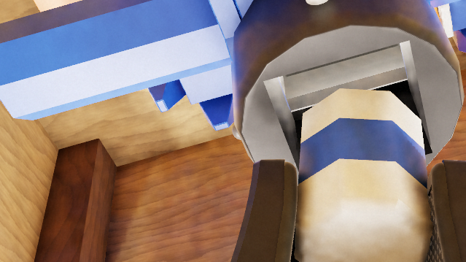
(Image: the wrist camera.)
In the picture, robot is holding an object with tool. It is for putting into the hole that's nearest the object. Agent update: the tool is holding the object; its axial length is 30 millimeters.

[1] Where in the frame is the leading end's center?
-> (359, 127)
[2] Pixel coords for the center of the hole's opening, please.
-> (353, 119)
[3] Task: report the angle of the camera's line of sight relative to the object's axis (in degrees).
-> 42 degrees
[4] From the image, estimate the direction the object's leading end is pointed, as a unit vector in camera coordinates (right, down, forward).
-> [0.00, -0.64, 0.76]
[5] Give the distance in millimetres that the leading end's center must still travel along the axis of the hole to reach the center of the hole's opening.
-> 4.6 mm
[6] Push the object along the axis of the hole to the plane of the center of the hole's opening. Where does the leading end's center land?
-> (355, 112)
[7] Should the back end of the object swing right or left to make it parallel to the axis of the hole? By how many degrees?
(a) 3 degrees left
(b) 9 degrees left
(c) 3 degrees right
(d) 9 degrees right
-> d
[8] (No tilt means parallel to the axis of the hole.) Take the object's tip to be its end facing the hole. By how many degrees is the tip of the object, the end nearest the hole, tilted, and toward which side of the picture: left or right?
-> 9° to the right
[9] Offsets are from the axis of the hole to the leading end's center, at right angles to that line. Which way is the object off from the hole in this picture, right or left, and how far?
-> Right, 0.8 mm
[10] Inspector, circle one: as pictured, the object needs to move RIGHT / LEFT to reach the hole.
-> Left
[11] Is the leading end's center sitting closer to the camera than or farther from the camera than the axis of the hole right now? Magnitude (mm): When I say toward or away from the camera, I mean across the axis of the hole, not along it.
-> Closer, 1.6 mm
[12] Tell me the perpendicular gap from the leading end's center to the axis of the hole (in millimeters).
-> 1.8 mm
